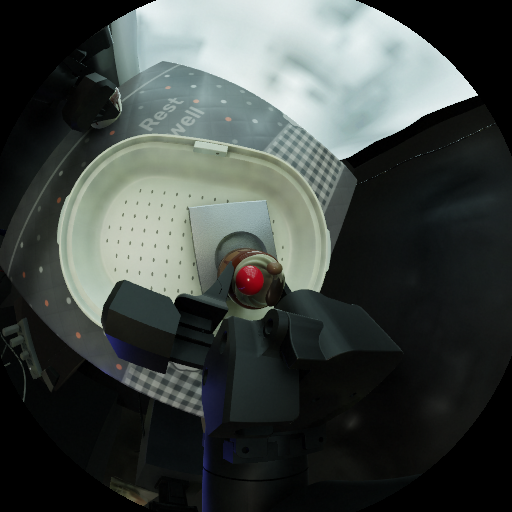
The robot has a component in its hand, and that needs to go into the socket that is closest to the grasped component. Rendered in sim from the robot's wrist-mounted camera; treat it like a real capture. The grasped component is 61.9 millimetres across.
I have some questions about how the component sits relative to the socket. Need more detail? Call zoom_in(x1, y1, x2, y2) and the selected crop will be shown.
zoom_in(180, 210, 320, 350)
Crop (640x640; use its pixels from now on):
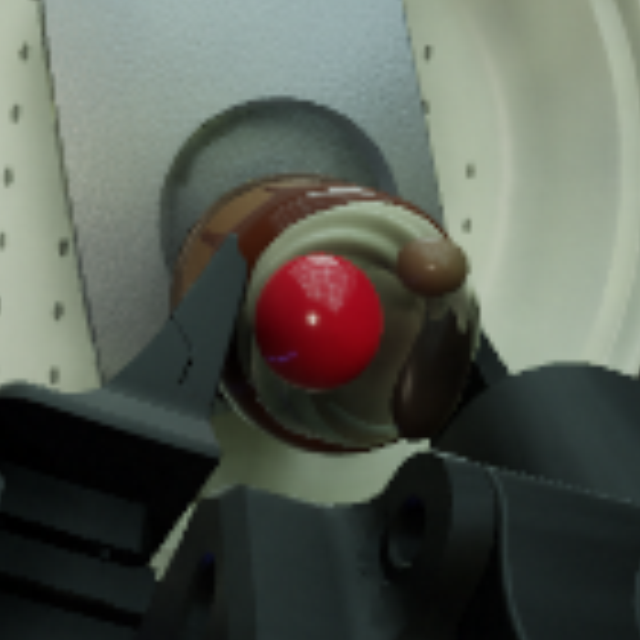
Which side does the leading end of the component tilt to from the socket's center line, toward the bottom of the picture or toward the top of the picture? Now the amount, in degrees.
up, 5 degrees
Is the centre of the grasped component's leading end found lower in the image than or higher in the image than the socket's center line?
lower
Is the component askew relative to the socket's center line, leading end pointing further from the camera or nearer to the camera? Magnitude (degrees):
further, 2 degrees
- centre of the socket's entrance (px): (285, 221)
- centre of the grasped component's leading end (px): (295, 297)
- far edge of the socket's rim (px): (403, 217)
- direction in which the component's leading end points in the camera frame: [-0.30, -0.02, 0.95]
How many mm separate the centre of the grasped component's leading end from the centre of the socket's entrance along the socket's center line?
Hard to tell from this far: probably 0 to 16 mm. A closer look would settle it.
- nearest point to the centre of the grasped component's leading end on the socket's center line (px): (289, 221)
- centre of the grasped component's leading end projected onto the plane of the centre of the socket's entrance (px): (291, 296)
